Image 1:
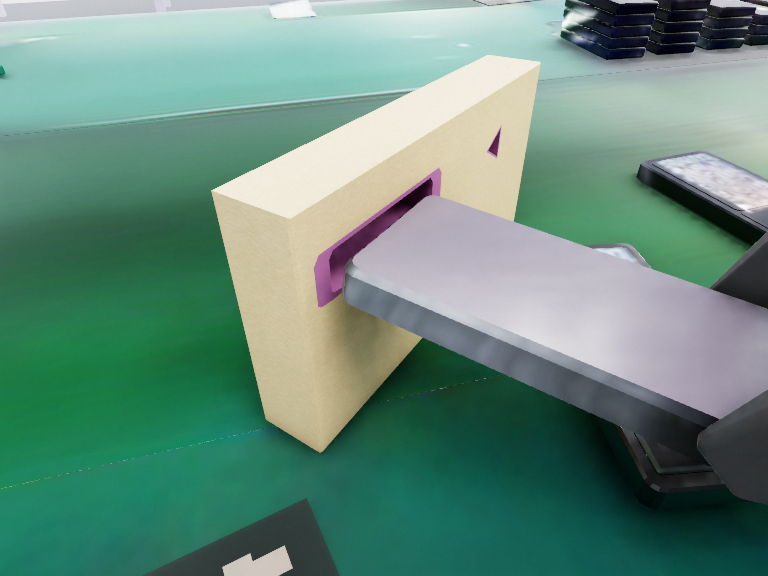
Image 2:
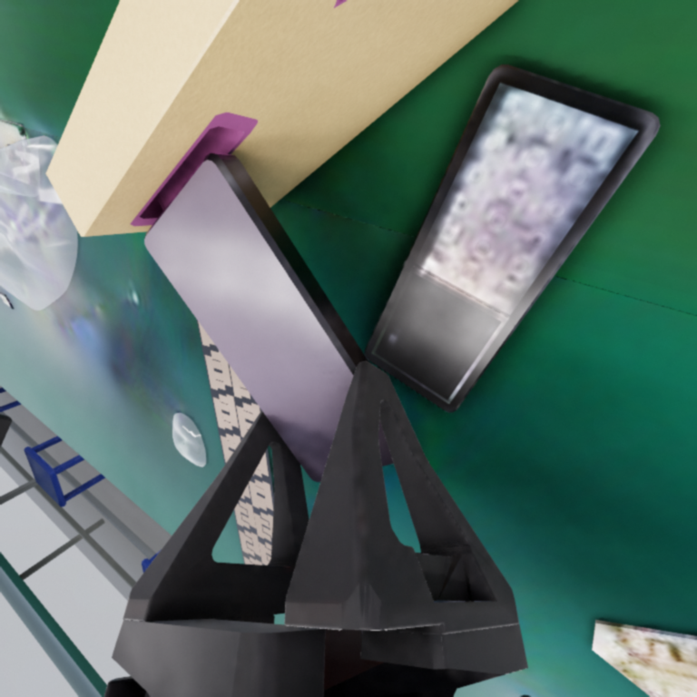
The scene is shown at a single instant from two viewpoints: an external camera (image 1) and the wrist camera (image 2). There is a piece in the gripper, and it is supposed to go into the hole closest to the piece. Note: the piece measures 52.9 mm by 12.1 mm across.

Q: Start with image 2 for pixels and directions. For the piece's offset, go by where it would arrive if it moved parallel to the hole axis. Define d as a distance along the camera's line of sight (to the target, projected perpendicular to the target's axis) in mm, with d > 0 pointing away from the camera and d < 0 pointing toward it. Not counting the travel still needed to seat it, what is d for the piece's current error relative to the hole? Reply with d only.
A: 4
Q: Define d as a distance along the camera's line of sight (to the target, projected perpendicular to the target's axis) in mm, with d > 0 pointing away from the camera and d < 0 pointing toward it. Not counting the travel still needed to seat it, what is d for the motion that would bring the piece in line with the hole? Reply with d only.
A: -4
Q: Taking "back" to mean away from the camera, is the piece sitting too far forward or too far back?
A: too far back
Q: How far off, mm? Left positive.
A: 5 mm
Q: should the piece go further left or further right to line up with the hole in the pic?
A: further right
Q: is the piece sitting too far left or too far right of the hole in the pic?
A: too far left
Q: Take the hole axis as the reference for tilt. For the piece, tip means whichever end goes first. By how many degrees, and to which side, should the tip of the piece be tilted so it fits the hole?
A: 7° to the right
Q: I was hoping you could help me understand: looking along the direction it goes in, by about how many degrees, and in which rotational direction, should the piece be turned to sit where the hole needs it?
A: 4° counterclockwise
